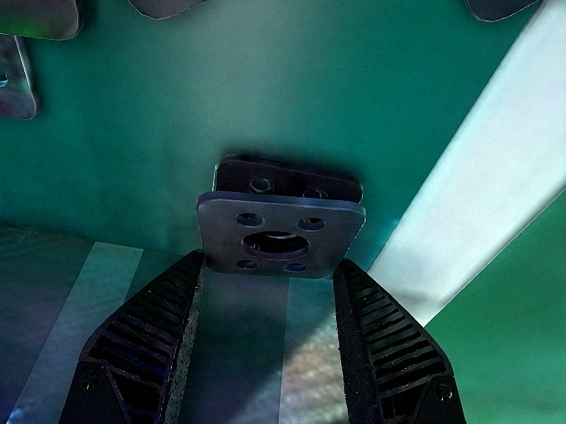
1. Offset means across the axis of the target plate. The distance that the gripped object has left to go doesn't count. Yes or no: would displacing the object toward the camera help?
No
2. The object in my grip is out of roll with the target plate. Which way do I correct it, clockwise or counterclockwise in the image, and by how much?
Clockwise, by 4°.
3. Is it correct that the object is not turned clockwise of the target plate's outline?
Yes
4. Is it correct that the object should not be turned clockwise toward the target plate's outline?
No
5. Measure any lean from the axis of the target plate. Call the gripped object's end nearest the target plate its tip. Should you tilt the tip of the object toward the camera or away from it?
away
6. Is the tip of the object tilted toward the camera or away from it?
toward
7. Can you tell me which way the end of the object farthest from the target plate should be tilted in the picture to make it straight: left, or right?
Left
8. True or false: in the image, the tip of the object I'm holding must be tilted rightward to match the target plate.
True
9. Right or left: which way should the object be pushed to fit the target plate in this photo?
It should be pushed to the right.
